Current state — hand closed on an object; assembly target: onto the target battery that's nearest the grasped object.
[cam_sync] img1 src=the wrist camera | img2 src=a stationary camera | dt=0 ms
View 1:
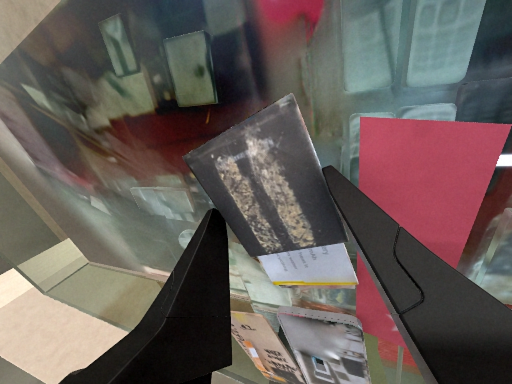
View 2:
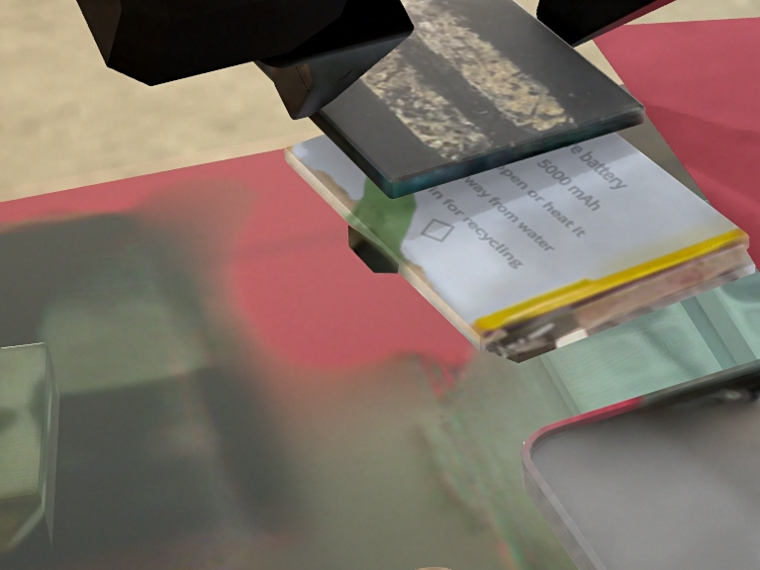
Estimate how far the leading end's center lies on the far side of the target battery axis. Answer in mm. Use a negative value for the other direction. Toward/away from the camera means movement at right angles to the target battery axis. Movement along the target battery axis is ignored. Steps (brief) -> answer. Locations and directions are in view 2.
View 2: leading end at (428, 78), target battery at (505, 186)
View 1: leading end at (266, 195), target battery at (289, 241)
Let g be the gap along the axis, d the offset away from view 2's camera, and s the offset to the right in view 2
s ≈ -14.6 mm
In view 2 it looks 23.8 mm out along the axis: 0.84 g + 0.53 d + 0.01 s = 23.8
In view 1 it looks -19.5 mm out along the axis: 0.7 g - 0.72 d - 0.04 s = -19.5
Solving: g = 6.8 mm, d = 34.5 mm
So: 34.5
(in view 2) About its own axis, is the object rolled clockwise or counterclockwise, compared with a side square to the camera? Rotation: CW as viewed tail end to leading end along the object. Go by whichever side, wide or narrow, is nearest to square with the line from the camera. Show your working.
Across its leading end, its midline runs from (302, 114) to (548, 43)
Square to the camera, that would run from (286, 76) to (570, 80)
So it's rolled about 30° counterclockwise
So: Counterclockwise
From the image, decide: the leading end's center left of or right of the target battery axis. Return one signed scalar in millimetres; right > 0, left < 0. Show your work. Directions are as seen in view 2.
Leading end at (428, 78), target battery at (505, 186)
Gap along the axis ≈ 6.5 mm
Pushed straight on, it lands at (430, 104)
Its miss has a component of 70.2 px left
Scale that way ≈ 4.82 px/mm
Offset = 70.2 / 4.82 = 14.6 mm
So: -14.6
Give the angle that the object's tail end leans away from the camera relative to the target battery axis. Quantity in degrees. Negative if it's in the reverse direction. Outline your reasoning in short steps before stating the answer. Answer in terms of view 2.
If it were straight, the object would be seen about 61° from end-on
It's seen about 59° from end-on
Its tail end leans 61 - 59 = 2° towards the camera, so its leading end points away from the camera
So: -2
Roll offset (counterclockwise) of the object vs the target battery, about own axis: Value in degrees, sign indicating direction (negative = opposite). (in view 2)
0
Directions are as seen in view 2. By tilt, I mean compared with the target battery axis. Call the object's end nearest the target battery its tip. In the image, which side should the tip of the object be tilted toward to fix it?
Right
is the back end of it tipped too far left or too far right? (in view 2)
right
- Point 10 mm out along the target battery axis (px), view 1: (286, 253)
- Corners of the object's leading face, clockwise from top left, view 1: (185, 154), (292, 90), (348, 236), (252, 253)
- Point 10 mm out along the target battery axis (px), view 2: (503, 144)
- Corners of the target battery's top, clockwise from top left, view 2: (278, 144), (528, 60), (753, 232), (479, 338)
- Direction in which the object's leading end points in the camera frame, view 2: [0.00, 0.81, 0.59]
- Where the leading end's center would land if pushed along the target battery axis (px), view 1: (269, 190)
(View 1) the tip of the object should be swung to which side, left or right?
right
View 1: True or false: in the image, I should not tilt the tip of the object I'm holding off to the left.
True
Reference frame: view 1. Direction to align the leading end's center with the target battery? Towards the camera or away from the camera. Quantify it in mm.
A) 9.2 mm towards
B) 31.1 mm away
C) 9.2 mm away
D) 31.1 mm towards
B
